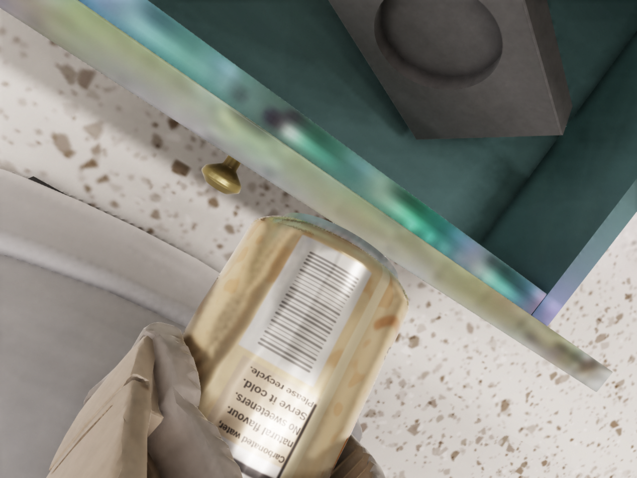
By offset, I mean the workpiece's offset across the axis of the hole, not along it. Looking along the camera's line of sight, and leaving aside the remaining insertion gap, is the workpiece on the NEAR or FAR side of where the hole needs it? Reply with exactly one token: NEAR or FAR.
NEAR
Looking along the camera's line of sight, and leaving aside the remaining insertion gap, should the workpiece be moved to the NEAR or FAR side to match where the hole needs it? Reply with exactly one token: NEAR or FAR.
FAR
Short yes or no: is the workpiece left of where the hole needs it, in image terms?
No
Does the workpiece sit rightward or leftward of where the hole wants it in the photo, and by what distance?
Rightward, 1 mm
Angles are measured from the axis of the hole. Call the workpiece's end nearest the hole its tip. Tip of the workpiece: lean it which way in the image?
Left
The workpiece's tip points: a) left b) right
b
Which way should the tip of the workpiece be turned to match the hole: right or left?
Left
